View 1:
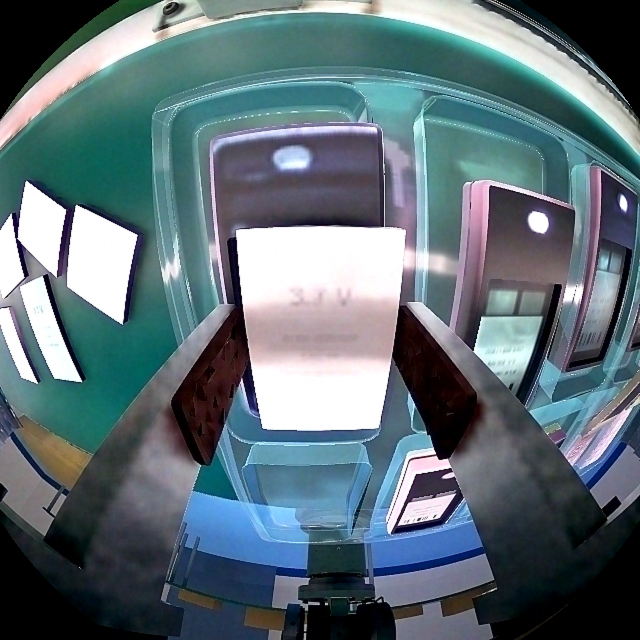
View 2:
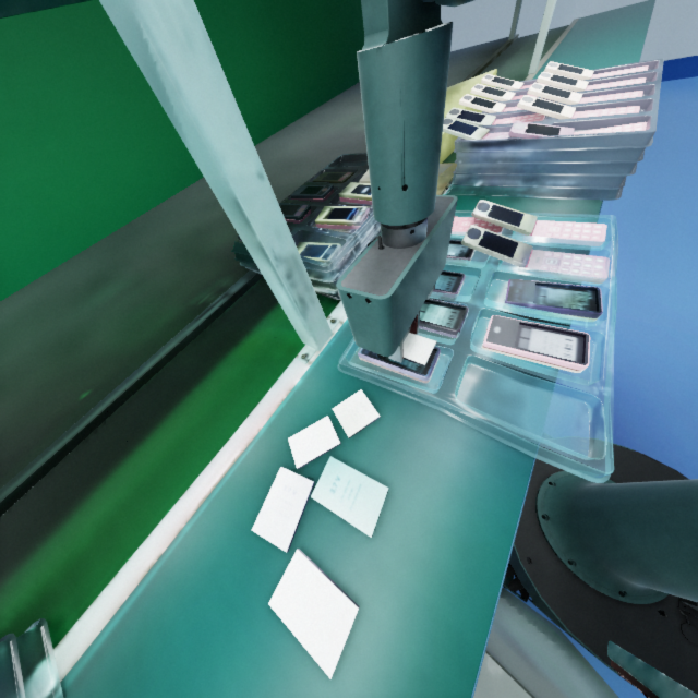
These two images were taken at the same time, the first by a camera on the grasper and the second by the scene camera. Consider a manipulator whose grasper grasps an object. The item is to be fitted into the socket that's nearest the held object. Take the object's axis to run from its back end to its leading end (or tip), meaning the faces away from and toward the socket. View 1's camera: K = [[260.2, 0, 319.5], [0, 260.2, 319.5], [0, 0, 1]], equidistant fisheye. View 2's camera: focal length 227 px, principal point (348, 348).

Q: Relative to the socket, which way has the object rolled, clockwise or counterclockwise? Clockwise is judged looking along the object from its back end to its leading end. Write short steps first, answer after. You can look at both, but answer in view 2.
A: Across its leading end, its midline runs from (385, 338) to (430, 354)
Matched to the socket, that would run from (384, 339) to (431, 354)
So it's rolled about 2° clockwise
Answer: Clockwise
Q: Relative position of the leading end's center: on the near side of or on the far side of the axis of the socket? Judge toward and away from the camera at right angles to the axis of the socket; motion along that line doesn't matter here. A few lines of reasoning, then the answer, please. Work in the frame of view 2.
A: View 2: leading end at (406, 346), socket at (407, 354)
View 1: leading end at (320, 342), socket at (302, 338)
Let g be the gap along the axis, d the offset away from view 2's camera, and s the offset to the right in view 2
s ≈ -0.2 mm
In view 2 it looks 10.5 mm out along the axis: 0.54 g + 0.84 d = 10.5
In view 1 it looks 0.2 mm out along the axis: 0.47 g - 0.53 d + 0.71 s = 0.2
Solving: g = 8.6 mm, d = 7.0 mm
Answer: Far side
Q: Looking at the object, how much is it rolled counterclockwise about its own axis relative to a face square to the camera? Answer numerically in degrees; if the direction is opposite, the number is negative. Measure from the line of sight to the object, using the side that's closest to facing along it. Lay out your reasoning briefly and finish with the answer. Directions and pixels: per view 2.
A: Across its leading end, its midline runs from (385, 338) to (430, 354)
Square to the camera, that would run from (382, 346) to (432, 346)
So it's rolled about 23° clockwise
Answer: -23
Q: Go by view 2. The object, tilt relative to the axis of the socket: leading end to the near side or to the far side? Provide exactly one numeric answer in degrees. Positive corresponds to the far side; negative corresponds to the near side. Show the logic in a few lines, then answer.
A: Leading end at (406, 346)
10 mm back along its center line: (406, 342)
If it were straight, that would be at (406, 342)
The difference has a component of 0.1 px to the far side
At about 0.6 px/mm, that's 0.1 / 0.6 = 0.2 mm
Its back end leans asin(0.2 / 10) = 1° that way, so its leading end points to the near side
Answer: -1
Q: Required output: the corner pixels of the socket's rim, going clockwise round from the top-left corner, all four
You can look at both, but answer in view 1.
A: (225, 237), (371, 229), (363, 413), (256, 412)
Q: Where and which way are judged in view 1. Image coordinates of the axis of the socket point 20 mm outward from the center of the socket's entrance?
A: (296, 372)
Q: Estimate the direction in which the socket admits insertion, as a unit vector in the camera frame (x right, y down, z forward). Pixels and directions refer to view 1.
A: [0.03, -0.40, 0.92]
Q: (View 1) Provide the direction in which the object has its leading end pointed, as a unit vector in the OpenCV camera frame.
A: [-0.01, -0.41, 0.91]
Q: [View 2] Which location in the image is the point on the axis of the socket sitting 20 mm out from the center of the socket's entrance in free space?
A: (407, 345)
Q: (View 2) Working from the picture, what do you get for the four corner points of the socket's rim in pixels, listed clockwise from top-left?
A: (390, 335), (437, 349), (426, 375), (378, 358)
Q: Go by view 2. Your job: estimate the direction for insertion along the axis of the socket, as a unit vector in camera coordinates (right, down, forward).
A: [0.23, 0.55, 0.80]
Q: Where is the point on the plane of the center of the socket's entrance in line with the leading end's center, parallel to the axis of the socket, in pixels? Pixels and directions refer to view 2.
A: (407, 349)
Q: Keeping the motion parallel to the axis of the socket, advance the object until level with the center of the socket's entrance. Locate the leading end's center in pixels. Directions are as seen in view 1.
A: (321, 329)
